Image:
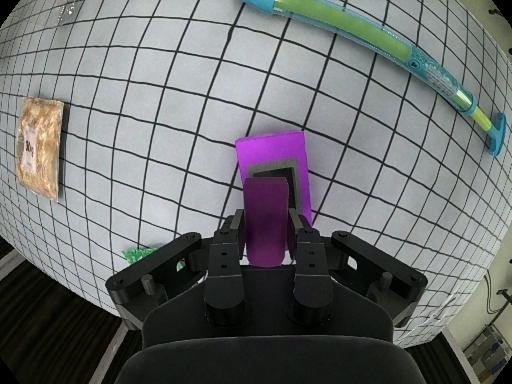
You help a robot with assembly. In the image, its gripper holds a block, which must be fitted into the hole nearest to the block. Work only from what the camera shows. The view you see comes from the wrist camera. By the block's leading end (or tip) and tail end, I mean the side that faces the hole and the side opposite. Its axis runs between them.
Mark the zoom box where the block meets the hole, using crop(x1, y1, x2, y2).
crop(200, 120, 360, 280)
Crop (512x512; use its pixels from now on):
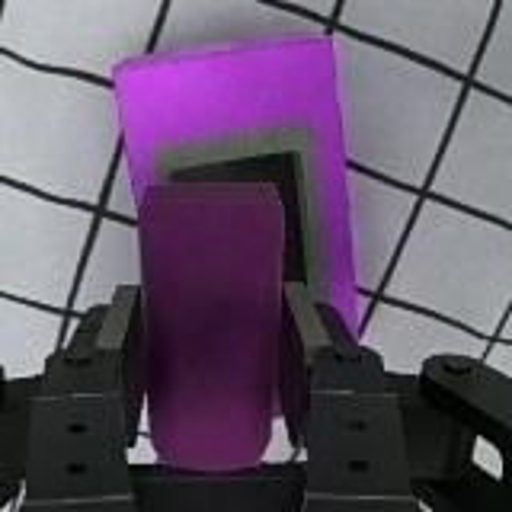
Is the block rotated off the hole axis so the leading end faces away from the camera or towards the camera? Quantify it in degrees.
towards, 1°
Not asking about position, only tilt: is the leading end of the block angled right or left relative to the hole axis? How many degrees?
right, 1°
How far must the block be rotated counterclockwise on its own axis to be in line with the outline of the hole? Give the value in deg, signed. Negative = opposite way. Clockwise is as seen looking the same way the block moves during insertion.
8
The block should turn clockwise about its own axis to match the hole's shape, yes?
no
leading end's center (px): (209, 302)
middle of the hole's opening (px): (250, 280)
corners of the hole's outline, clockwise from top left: (166, 169), (300, 149), (322, 377), (205, 393)
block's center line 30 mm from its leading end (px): (210, 364)
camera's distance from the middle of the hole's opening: 17.3 cm
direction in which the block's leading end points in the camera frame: [0.03, -0.34, 0.94]
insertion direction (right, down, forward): [0.02, -0.32, 0.95]
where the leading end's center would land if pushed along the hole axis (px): (208, 291)
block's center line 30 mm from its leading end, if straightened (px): (211, 362)
